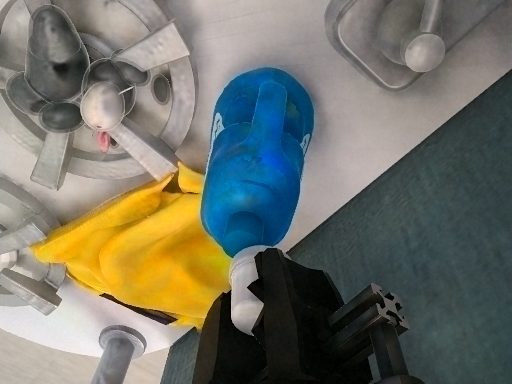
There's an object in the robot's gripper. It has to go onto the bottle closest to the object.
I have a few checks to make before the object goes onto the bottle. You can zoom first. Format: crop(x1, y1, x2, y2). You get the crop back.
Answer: crop(200, 190, 340, 330)
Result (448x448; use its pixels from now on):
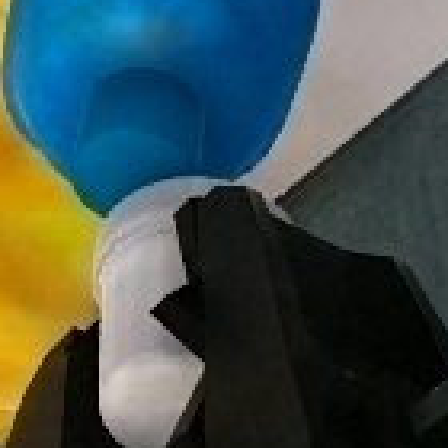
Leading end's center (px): [200, 254]
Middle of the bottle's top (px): [133, 180]
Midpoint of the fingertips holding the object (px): [218, 288]
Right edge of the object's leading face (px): [303, 267]
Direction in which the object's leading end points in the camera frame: [0.07, -0.55, 0.83]
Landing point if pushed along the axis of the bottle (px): [202, 231]
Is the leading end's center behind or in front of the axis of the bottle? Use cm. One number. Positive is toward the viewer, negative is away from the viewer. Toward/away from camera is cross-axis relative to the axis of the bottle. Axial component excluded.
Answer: -0.67
